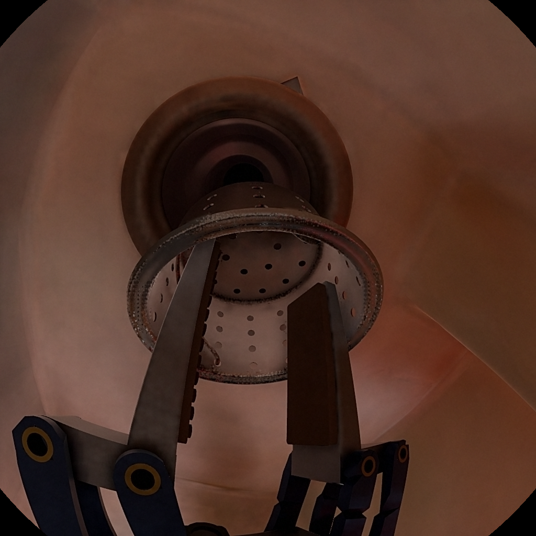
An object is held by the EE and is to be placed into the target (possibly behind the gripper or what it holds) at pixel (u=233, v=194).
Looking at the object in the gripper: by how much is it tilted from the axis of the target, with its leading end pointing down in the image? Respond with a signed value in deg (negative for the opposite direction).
-17

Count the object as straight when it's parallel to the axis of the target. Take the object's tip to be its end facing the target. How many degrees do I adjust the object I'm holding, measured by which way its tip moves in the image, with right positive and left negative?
2°

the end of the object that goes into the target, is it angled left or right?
left

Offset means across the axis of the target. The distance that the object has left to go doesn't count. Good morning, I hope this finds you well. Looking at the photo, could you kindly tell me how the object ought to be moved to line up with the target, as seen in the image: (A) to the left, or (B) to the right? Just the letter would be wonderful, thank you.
A

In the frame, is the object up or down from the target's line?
It's down from the line in the frame.

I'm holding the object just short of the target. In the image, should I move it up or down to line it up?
up

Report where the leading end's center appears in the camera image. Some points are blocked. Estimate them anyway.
(251, 251)

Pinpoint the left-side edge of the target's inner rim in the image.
(139, 201)

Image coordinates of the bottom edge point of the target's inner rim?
(237, 287)

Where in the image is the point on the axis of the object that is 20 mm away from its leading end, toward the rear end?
(254, 283)

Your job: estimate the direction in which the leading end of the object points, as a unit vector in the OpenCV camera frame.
[-0.10, -0.63, 0.77]

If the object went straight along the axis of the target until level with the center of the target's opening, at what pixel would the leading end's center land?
(251, 244)

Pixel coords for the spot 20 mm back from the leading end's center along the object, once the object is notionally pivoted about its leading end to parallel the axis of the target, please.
(251, 268)
